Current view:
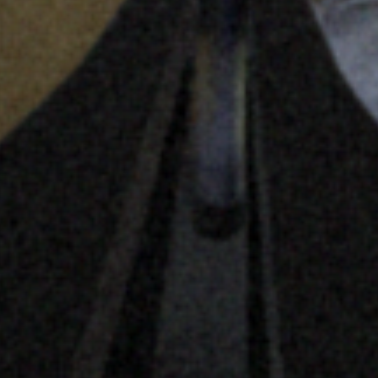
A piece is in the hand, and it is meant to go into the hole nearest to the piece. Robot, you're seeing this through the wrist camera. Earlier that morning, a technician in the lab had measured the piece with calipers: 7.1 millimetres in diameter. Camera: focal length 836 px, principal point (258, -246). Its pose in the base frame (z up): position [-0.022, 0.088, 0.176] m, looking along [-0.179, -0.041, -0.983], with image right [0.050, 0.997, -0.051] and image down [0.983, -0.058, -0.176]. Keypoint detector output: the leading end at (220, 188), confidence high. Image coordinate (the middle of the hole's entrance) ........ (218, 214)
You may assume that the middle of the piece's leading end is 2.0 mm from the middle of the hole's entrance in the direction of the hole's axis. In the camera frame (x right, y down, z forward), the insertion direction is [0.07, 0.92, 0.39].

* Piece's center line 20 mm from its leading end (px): (222, 88)
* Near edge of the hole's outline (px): (221, 240)
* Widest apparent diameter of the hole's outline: 57 px
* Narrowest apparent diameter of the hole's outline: 49 px
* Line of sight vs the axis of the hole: 38°
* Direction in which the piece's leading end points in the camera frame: [-0.03, 0.91, 0.41]
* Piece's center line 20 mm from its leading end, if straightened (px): (207, 87)
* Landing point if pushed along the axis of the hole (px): (221, 198)
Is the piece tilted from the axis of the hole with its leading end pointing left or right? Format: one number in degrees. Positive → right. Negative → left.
-6
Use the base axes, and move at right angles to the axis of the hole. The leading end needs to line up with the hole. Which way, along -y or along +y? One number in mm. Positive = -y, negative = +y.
0
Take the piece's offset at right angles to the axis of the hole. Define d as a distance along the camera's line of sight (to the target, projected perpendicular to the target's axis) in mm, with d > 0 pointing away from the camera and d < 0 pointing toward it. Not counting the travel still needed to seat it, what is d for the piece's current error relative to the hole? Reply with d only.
3
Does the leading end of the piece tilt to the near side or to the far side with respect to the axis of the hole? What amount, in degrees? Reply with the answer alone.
2° to the far side
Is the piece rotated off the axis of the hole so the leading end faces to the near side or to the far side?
Far side
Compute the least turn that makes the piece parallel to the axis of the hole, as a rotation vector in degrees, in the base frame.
[3, -1, 5]
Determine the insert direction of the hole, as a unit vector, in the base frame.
[0.83, 0.00, -0.55]
